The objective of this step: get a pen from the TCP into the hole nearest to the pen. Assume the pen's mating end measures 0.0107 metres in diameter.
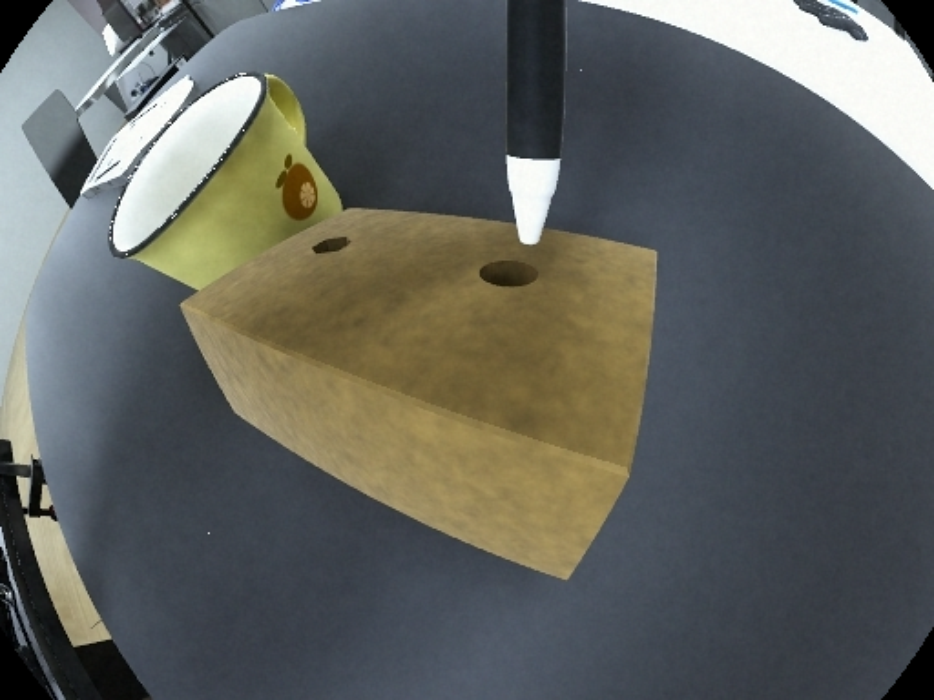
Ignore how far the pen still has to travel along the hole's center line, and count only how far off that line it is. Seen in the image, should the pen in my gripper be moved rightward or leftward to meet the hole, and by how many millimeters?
Leftward, 4.1 mm
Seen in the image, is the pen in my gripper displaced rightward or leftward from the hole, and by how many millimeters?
Rightward, 4.1 mm
